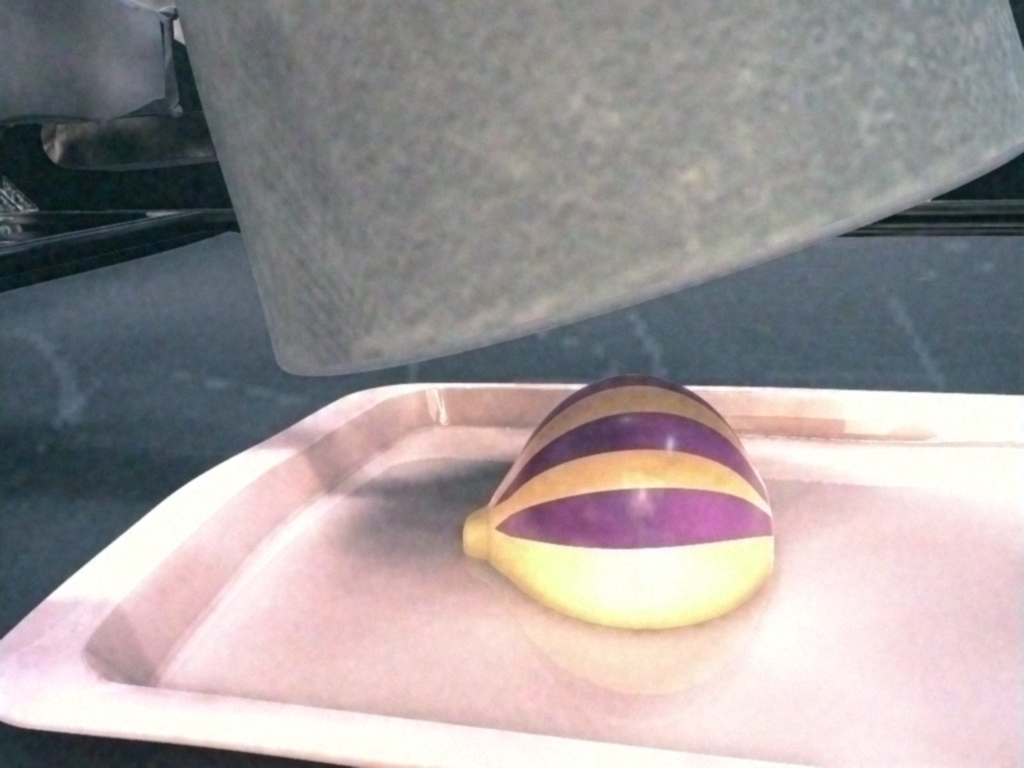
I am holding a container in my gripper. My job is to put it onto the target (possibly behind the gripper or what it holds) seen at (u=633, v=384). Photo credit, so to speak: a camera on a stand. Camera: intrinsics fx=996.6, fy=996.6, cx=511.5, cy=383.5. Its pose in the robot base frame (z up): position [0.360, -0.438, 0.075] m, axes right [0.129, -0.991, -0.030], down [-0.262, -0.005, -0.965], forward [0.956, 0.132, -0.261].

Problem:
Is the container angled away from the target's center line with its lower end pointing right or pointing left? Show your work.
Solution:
Lower end at (637, 244)
30 mm back along its center line: (585, 66)
If it were straight, that would be at (638, 56)
The difference has a component of 52.8 px left
At about 6.26 px/mm, that's 52.8 / 6.26 = 8.4 mm
Its rear end leans asin(8.4 / 30) = 16° that way, so its lower end points right
Answer: Right
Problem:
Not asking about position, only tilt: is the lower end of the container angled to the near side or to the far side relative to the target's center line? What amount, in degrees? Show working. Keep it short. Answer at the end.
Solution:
If it were straight, the container would be seen about 83° from end-on
It's seen about 84° from end-on
Its rear end leans 84 - 83 = 1° to the far side, so its lower end points to the near side
Answer: 1° to the near side
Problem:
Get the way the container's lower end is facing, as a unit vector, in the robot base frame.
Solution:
[-0.01, -0.28, -0.96]
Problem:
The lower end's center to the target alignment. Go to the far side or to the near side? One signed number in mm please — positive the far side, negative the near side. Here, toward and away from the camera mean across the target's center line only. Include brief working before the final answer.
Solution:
Lower end at (637, 244), target at (633, 384)
Gap along the axis ≈ 21.5 mm
Pushed straight on, it lands at (637, 368)
Its miss has a component of 16.3 px to the far side
Scale that way ≈ 1.52 px/mm
Offset = 16.3 / 1.52 = 10.7 mm
Answer: -10.7
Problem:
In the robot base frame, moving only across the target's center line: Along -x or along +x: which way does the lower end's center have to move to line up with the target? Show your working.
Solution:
Move right ≈ -0.6 mm, along [0.01, -1.00, 0.00]
Move to the far side ≈ -10.8 mm, along [1.00, 0.01, 0.00]
x: -0.6 × 0.01 + -10.8 × 1.0 = -10.8 mm
Answer: -x
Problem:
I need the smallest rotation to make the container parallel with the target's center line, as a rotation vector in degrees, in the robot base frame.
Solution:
[16, -1, 0]
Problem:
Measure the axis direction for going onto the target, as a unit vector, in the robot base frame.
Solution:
[0.00, 0.00, -1.00]
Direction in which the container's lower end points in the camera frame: [0.31, 0.93, 0.20]
